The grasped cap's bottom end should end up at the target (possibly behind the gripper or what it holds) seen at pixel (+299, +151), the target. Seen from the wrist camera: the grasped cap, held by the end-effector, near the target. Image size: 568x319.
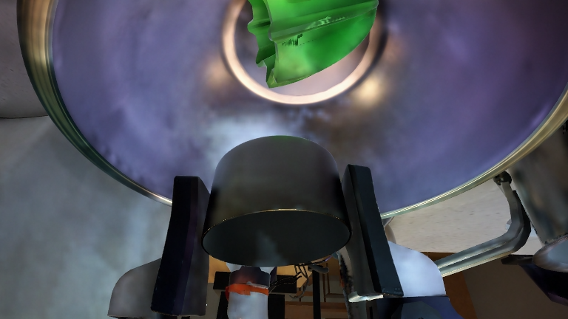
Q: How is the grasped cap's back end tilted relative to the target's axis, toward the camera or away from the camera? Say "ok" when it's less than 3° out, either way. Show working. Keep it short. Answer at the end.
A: Leading end at (276, 172)
20 mm back along its center line: (279, 226)
If it were straight, that would be at (274, 228)
The difference has a component of 1.8 px toward the camera
At about 1.16 px/mm, that's 1.8 / 1.16 = 1.6 mm
Its back end leans asin(1.6 / 20) = 5° that way, so its leading end points away from the camera
Final answer: Toward
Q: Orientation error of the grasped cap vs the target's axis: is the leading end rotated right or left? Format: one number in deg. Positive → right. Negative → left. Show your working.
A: Leading end at (276, 172)
20 mm back along its center line: (279, 226)
If it were straight, that would be at (274, 228)
The difference has a component of 5.2 px right
At about 3.26 px/mm, that's 5.2 / 3.26 = 1.6 mm
Its back end leans asin(1.6 / 20) = 5° that way, so its leading end points left
Final answer: -5
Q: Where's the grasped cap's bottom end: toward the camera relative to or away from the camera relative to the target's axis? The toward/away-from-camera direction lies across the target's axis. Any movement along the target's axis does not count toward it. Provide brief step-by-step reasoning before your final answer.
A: Leading end at (276, 172), target at (299, 151)
Gap along the axis ≈ 21.8 mm
Pushed straight in, it lands at (278, 125)
Its miss has a component of 25.8 px toward the camera
Scale that way ≈ 1.47 px/mm
Offset = 25.8 / 1.47 = 17.6 mm
Final answer: Toward
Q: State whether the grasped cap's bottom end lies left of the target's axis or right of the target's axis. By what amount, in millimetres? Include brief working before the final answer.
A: Leading end at (276, 172), target at (299, 151)
Gap along the axis ≈ 21.8 mm
Pushed straight in, it lands at (278, 125)
Its miss has a component of 21.7 px left
Scale that way ≈ 2.38 px/mm
Offset = 21.7 / 2.38 = 9.1 mm
Final answer: Left, 9.1 mm
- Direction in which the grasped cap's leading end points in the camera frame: [-0.06, -0.78, 0.62]
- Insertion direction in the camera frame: [0.02, -0.83, 0.56]
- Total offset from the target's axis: 19.8 mm
